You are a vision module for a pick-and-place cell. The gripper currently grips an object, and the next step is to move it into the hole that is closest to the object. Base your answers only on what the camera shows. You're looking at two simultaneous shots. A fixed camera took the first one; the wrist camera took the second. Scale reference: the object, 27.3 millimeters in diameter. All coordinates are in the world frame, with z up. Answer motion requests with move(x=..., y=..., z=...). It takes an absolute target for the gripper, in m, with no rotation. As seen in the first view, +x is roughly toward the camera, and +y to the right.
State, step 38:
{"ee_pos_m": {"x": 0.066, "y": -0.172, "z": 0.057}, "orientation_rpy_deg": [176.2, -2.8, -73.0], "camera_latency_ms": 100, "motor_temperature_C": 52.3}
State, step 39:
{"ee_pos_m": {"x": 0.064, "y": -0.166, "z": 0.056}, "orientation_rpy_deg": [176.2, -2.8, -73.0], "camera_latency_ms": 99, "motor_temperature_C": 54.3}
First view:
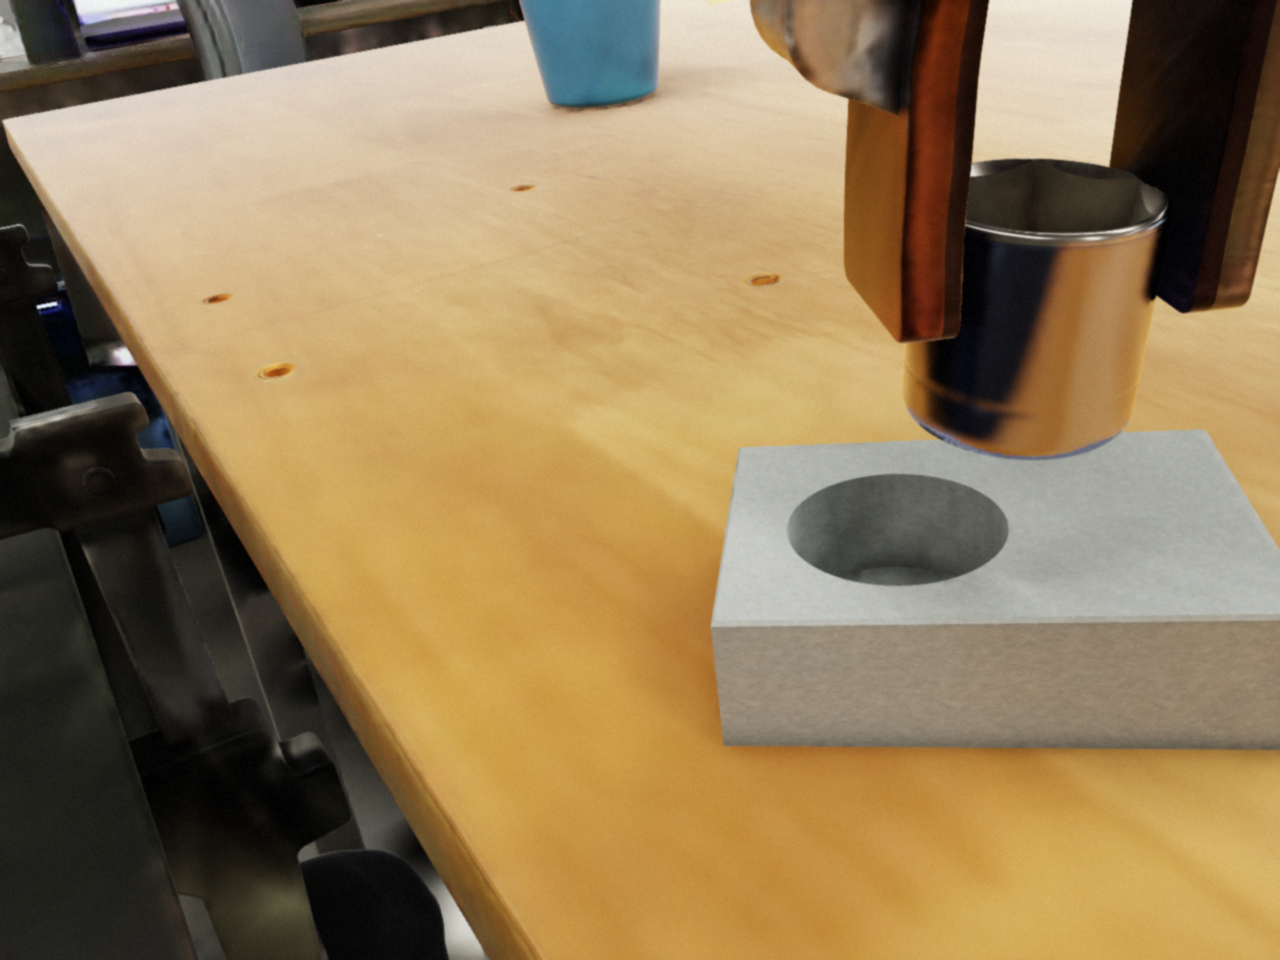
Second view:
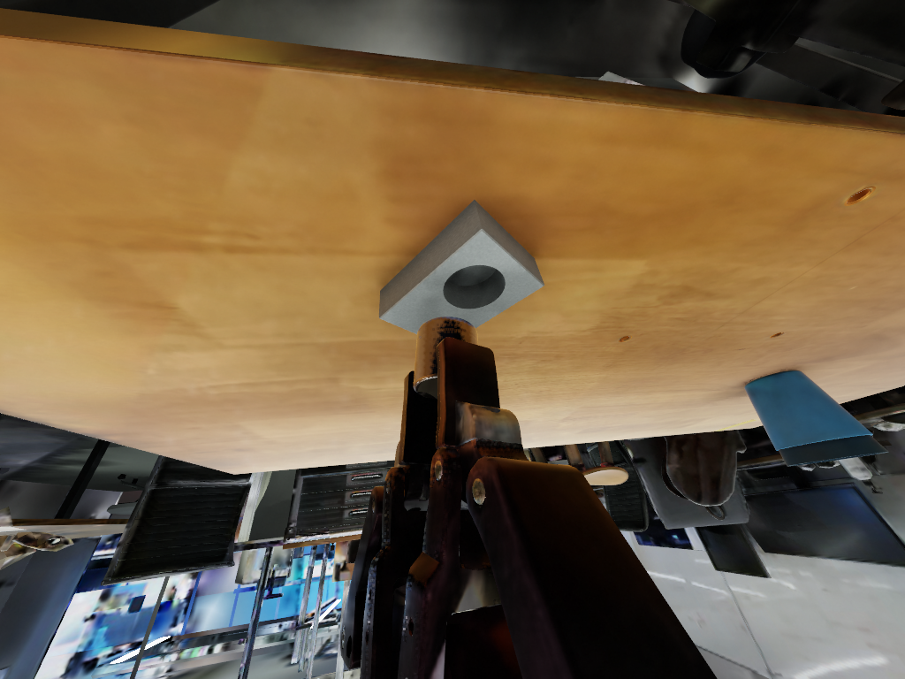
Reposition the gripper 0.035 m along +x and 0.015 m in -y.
move(x=0.099, y=-0.181, z=0.056)
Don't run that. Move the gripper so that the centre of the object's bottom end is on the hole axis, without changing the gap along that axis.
move(x=0.057, y=-0.180, z=0.056)
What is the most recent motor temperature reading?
54.3 C
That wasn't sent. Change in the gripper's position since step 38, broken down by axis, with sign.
{"x": -0.002, "y": 0.006, "z": -0.001}
